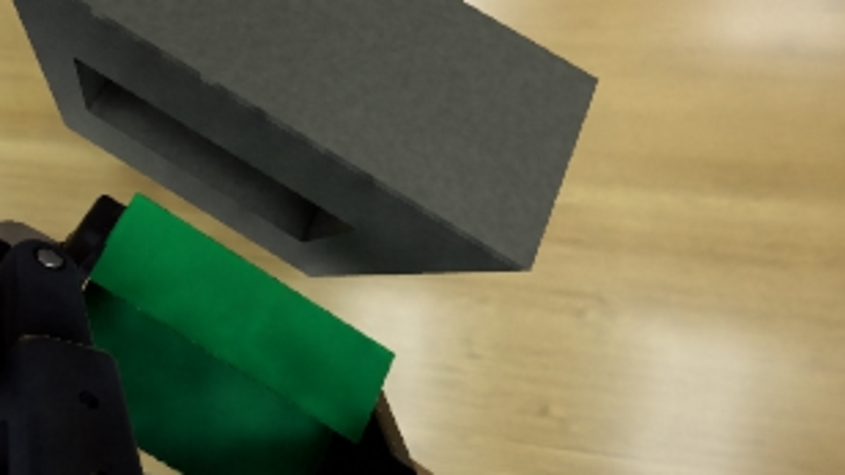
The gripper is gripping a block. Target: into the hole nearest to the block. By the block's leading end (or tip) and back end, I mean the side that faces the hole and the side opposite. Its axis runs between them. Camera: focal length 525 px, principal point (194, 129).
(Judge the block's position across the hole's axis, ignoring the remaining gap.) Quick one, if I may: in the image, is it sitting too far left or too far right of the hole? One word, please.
right
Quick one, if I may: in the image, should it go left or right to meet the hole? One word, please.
left
